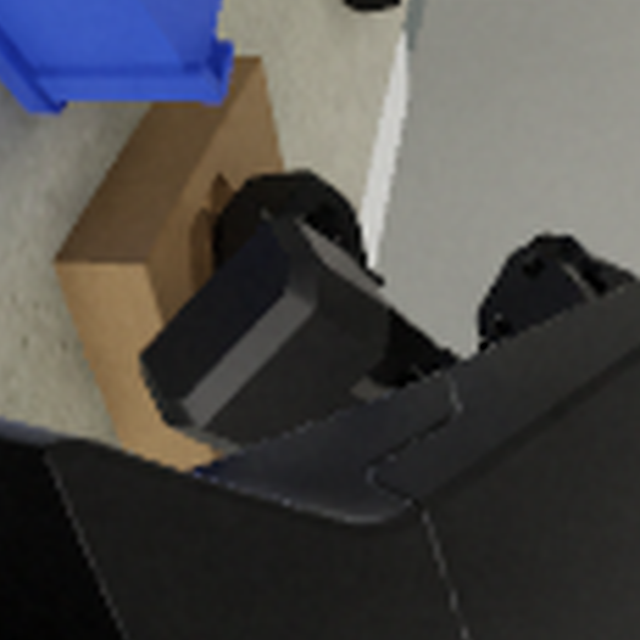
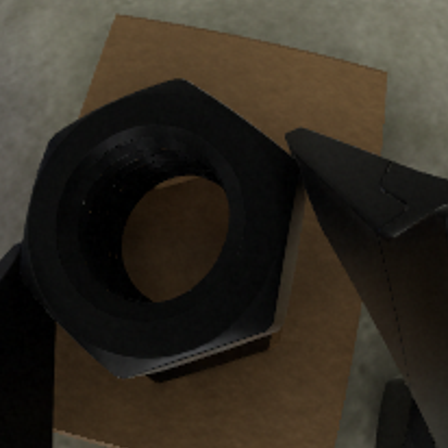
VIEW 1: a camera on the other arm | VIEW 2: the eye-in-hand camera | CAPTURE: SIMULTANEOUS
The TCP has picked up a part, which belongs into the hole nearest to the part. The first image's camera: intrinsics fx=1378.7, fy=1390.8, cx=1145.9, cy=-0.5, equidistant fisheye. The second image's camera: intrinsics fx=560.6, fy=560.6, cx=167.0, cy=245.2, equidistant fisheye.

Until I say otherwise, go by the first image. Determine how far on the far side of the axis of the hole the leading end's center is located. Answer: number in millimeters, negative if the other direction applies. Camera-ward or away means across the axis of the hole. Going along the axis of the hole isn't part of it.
0.6
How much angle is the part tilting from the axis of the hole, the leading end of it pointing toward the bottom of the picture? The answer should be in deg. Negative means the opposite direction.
5
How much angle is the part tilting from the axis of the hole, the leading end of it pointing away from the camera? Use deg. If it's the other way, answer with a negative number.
16
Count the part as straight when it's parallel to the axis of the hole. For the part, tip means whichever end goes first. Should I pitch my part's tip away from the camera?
No.
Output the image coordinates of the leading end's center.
(259, 267)
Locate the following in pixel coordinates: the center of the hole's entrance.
(223, 269)
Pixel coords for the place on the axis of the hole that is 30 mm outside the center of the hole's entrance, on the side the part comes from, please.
(302, 271)
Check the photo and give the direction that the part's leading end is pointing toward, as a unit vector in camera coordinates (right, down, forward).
[-0.99, 0.14, 0.00]
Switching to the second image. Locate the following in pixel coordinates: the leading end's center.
(185, 243)
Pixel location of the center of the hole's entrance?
(185, 261)
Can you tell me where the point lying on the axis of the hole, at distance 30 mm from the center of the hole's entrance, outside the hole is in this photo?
(187, 227)
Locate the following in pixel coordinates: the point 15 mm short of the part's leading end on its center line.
(167, 232)
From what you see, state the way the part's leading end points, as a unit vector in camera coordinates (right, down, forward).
[0.29, 0.15, 0.95]
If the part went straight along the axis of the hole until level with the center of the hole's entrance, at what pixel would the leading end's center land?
(184, 257)
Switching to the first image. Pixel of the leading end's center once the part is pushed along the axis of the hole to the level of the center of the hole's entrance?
(224, 266)
